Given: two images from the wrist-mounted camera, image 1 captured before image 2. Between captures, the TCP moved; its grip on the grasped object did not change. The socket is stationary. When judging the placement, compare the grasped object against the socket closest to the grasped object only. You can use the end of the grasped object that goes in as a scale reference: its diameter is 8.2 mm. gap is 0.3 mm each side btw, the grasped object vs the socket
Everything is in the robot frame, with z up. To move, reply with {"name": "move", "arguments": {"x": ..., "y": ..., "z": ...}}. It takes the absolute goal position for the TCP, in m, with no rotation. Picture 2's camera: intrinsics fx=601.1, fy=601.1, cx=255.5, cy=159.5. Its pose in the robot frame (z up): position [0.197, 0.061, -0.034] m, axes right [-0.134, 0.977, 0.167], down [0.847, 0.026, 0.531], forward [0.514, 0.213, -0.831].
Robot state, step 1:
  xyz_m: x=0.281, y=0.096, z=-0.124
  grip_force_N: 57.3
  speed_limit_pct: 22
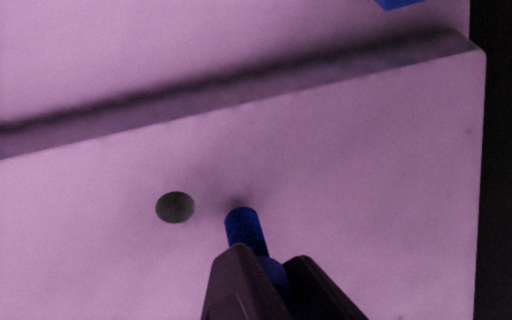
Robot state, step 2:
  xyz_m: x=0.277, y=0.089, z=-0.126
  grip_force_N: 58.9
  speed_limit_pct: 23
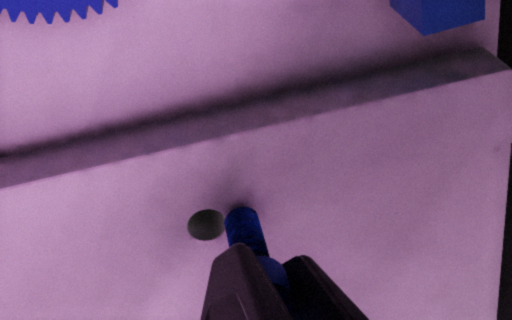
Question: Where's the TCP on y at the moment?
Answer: 0.089 m
